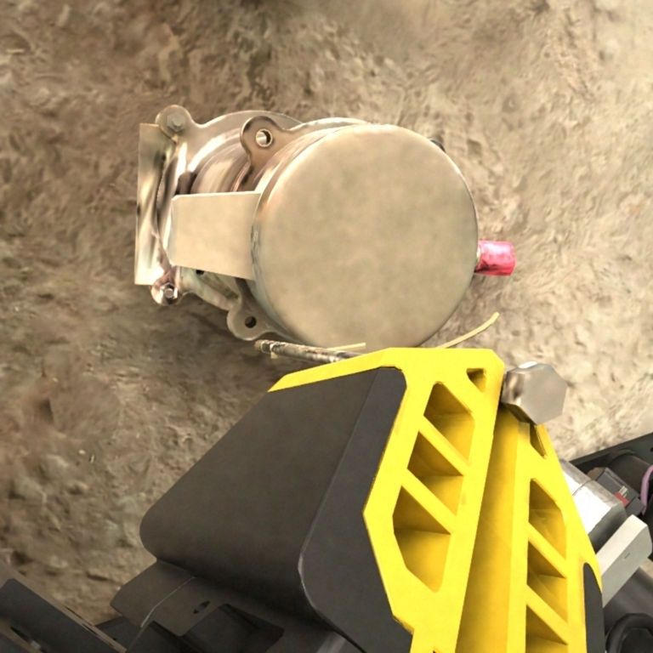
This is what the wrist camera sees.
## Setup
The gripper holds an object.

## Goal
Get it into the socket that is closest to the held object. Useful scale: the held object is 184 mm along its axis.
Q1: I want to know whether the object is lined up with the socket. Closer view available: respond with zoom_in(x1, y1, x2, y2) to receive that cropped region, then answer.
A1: zoom_in(220, 300, 320, 400)
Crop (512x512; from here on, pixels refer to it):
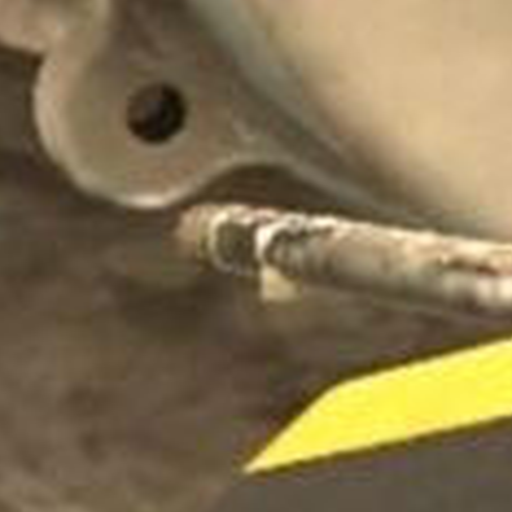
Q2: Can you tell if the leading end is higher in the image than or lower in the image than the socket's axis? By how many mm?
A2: 4.4 mm lower
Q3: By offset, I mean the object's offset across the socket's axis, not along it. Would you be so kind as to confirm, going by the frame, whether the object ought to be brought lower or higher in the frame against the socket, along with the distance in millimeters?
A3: Higher, 4.4 mm
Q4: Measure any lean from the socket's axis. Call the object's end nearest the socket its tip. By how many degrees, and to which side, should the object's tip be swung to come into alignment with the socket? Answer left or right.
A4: 3.1 degrees, right
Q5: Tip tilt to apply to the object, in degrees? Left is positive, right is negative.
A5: -3.1°
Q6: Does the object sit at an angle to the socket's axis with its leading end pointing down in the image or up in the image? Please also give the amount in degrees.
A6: 11.9° down
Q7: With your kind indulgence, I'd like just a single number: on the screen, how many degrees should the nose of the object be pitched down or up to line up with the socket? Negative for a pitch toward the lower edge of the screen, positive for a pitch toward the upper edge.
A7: +11.9°
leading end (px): (204, 234)
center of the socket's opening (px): (155, 113)
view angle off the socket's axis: 17.6°
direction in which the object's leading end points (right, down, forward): [-0.36, -0.02, 0.93]
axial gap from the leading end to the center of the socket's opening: 27.0 mm
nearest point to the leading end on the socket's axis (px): (221, 183)
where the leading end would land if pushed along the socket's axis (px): (140, 160)
